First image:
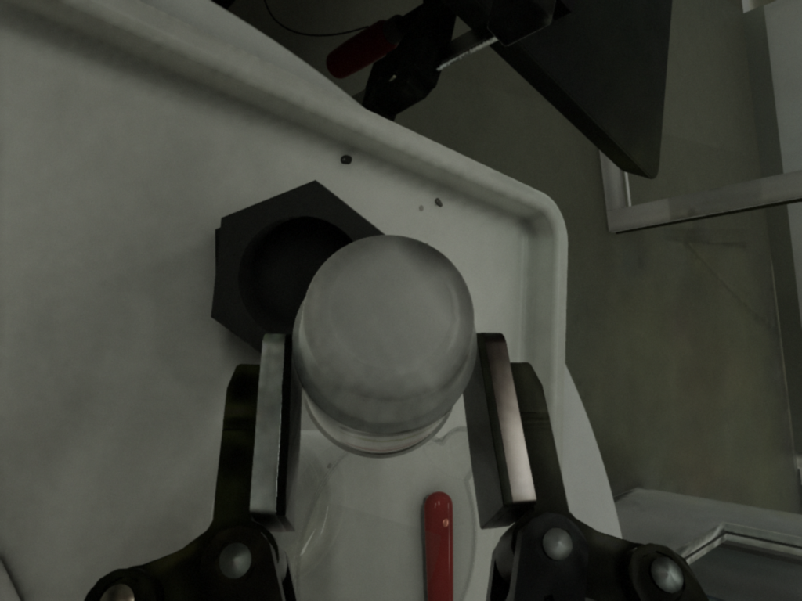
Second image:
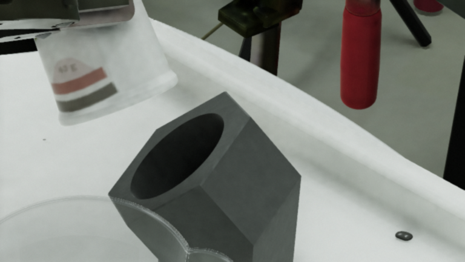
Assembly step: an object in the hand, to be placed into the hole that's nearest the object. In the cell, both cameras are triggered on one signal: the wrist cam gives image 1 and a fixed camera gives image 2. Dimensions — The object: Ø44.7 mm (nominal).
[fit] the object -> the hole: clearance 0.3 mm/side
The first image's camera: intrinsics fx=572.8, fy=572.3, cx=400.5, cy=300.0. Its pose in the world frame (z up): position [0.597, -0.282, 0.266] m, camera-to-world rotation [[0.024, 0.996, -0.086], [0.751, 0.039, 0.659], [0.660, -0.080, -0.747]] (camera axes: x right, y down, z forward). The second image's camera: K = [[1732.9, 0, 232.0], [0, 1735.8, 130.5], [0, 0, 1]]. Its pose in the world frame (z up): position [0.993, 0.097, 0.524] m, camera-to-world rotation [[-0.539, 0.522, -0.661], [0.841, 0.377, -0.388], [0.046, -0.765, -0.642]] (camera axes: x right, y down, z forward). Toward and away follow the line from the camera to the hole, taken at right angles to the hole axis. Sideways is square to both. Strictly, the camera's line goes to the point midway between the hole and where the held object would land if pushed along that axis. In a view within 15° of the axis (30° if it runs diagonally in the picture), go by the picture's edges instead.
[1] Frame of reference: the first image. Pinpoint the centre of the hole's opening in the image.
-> x=302, y=280
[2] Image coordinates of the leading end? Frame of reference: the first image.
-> x=379, y=378
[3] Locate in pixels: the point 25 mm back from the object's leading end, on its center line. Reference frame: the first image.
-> x=382, y=360
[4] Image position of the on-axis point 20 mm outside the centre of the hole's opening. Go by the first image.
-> x=294, y=286
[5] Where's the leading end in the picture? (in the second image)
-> x=120, y=104
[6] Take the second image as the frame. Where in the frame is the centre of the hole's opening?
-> x=176, y=155
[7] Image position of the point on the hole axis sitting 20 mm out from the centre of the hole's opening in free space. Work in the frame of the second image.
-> x=144, y=119
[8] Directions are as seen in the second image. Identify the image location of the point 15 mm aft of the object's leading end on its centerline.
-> x=104, y=65
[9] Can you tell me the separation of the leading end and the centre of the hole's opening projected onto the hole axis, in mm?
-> 44
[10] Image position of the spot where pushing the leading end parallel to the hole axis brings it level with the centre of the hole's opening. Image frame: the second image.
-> x=196, y=189
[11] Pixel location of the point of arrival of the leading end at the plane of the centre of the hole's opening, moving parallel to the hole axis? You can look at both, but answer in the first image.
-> x=378, y=345
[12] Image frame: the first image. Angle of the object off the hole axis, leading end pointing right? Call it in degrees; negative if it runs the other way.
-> -1
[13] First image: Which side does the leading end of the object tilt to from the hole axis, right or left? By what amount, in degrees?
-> 1° left
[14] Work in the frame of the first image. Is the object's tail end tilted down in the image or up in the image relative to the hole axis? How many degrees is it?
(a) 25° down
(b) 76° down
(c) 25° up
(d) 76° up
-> c
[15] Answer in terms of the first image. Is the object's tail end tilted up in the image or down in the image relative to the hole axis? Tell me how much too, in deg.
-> 25° up
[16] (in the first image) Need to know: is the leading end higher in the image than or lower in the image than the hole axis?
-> lower
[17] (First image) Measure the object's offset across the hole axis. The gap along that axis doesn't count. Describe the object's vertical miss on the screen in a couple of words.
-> Too far down
